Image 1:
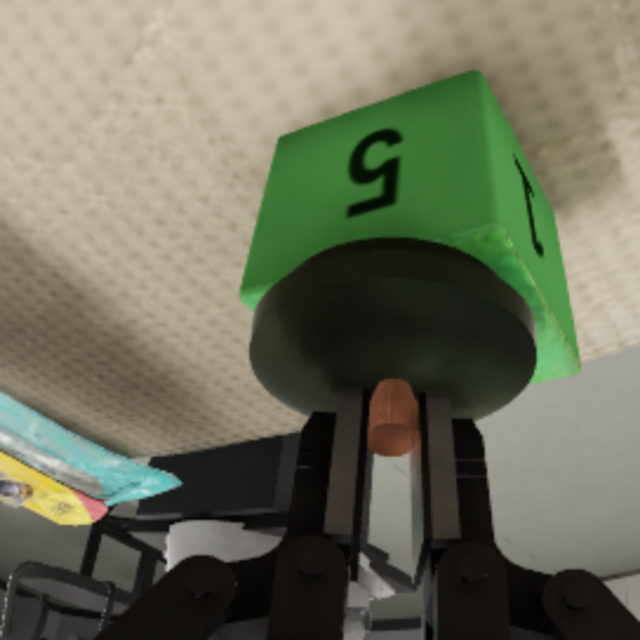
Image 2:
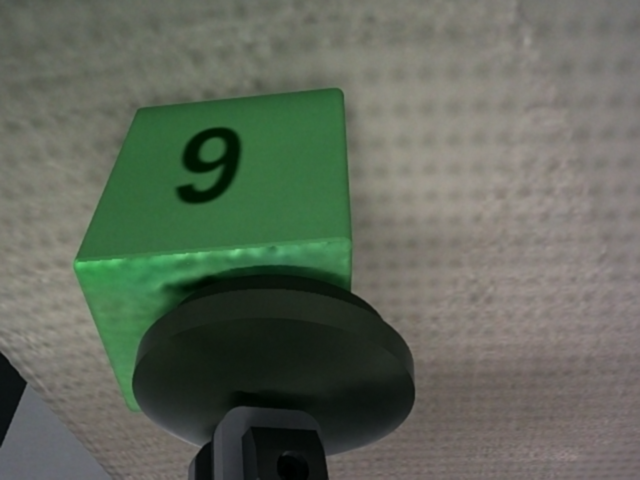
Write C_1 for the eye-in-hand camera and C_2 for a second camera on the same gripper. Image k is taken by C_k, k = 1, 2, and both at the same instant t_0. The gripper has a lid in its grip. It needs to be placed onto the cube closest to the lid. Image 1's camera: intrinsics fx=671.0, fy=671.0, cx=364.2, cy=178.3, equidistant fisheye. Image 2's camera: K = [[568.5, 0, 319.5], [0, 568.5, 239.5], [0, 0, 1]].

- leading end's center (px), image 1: x=394, y=317
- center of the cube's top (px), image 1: x=421, y=342
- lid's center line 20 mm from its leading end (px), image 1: x=392, y=388
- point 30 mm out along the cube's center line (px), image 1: x=419, y=447
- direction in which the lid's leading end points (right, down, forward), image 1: [0.05, -0.66, 0.75]
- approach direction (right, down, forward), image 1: [0.06, -0.66, 0.75]
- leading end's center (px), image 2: x=278, y=347
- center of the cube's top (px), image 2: x=221, y=344
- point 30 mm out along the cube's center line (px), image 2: x=204, y=458
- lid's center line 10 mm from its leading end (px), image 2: x=276, y=382
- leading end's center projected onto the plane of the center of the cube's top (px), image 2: x=278, y=341
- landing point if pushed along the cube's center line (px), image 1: x=394, y=311

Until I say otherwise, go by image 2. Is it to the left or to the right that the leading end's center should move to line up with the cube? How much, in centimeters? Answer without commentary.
1.44 cm left

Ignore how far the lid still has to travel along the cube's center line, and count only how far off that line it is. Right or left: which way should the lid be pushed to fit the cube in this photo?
It should be pushed to the left.

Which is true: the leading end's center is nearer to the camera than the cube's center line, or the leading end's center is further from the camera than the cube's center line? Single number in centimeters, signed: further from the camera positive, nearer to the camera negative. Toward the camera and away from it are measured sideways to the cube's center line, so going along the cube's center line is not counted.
-0.36

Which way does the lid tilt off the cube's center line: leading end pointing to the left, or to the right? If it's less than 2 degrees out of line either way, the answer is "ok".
ok

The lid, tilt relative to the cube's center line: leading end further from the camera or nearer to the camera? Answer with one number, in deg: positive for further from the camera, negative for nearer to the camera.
-1

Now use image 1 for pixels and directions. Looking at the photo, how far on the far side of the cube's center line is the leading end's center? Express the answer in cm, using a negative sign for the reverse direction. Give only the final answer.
-1.32
